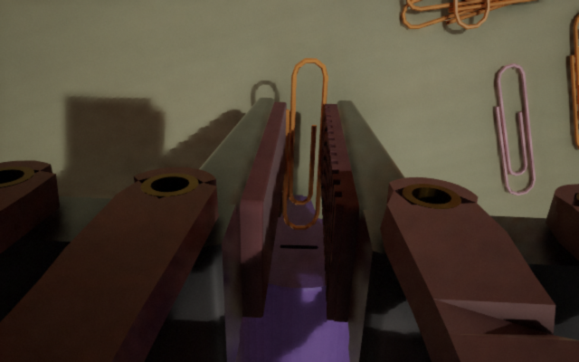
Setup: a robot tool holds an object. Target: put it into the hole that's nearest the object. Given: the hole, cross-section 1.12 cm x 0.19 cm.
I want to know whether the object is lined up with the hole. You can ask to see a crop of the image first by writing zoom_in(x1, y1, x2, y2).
zoom_in(200, 90, 410, 300)
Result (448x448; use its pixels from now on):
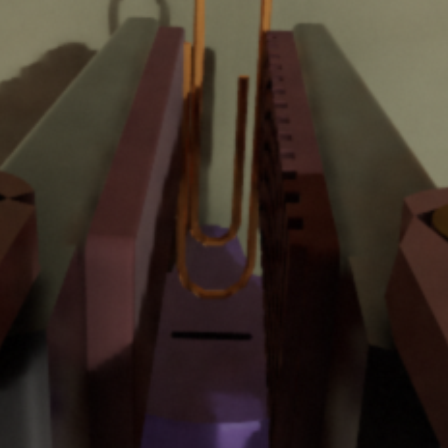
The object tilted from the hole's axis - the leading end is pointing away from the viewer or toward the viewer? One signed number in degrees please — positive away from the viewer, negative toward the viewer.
1.6
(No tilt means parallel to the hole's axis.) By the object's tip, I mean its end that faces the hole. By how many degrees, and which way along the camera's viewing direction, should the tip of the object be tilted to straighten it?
1.6° toward the camera
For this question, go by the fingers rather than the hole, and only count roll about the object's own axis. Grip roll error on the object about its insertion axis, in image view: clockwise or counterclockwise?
counterclockwise
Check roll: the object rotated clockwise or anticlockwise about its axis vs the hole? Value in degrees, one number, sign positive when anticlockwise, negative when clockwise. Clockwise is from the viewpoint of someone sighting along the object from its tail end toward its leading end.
4.3
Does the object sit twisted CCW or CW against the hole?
It sits twisted 4.3° CCW.
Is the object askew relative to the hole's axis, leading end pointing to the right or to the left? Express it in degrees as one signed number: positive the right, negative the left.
-0.6
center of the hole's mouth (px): (211, 335)
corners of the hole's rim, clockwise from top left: (170, 331), (252, 333), (253, 340), (169, 338)
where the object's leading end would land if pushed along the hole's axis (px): (213, 335)
